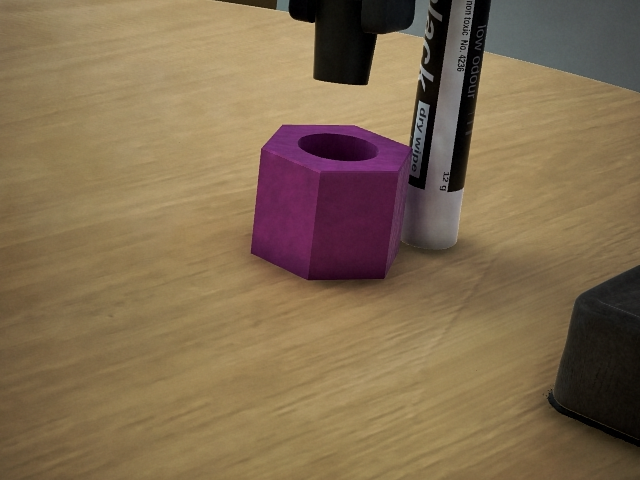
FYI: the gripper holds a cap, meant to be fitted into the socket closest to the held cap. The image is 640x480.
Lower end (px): [340, 82]
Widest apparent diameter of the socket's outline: 82 px
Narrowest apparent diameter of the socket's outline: 26 px
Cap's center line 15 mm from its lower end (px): [346, 27]
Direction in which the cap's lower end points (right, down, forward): [-0.11, 0.98, 0.16]
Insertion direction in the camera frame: [-0.11, 0.92, 0.37]
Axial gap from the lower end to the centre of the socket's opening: 19 mm
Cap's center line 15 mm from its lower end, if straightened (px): [346, 28]
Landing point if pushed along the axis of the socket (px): [332, 146]

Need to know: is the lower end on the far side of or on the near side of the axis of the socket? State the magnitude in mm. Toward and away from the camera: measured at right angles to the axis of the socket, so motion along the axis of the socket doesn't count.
0 mm

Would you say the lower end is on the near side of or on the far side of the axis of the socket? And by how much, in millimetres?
0 mm

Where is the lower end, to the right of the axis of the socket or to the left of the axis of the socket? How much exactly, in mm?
2 mm left

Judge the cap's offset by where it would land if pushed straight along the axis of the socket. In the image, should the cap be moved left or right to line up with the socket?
Right

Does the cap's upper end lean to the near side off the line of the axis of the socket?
No

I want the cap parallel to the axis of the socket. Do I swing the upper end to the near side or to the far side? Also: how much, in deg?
12.7 degrees to the near side
